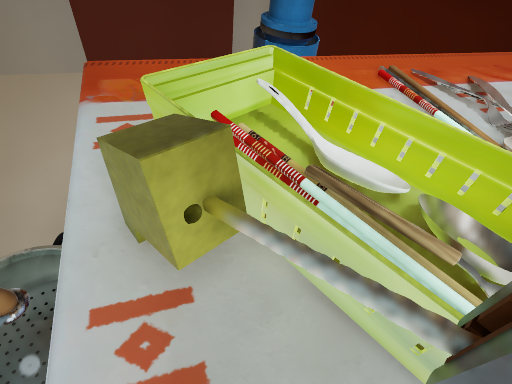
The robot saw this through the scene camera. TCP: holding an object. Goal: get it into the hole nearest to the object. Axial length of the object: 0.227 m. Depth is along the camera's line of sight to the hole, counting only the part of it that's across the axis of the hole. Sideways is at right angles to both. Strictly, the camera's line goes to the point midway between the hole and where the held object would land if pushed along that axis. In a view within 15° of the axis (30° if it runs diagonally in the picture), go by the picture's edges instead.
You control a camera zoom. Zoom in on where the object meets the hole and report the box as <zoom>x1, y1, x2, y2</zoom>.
<zoom>160, 160, 260, 260</zoom>
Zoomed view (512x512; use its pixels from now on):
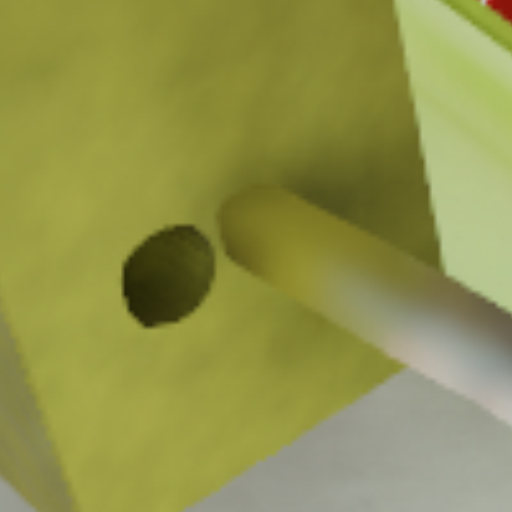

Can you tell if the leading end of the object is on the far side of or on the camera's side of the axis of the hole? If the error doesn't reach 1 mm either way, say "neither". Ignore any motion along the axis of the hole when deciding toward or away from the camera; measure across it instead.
far side

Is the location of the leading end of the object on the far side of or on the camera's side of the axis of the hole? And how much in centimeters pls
far side, 0.2 cm

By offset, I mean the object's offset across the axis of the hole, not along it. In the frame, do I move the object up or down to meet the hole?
down

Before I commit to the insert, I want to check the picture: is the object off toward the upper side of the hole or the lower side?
It's off toward the upper side in the picture.

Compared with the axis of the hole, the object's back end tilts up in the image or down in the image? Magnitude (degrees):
down, 0.3°
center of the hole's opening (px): (168, 276)
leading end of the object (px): (245, 218)
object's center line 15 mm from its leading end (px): (376, 292)
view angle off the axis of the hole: 37.6°
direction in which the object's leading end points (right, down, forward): [-0.67, -0.29, 0.69]
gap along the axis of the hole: 0.1 cm
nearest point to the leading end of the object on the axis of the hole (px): (179, 283)
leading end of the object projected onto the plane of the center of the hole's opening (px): (234, 212)
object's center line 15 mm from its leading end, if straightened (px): (376, 290)
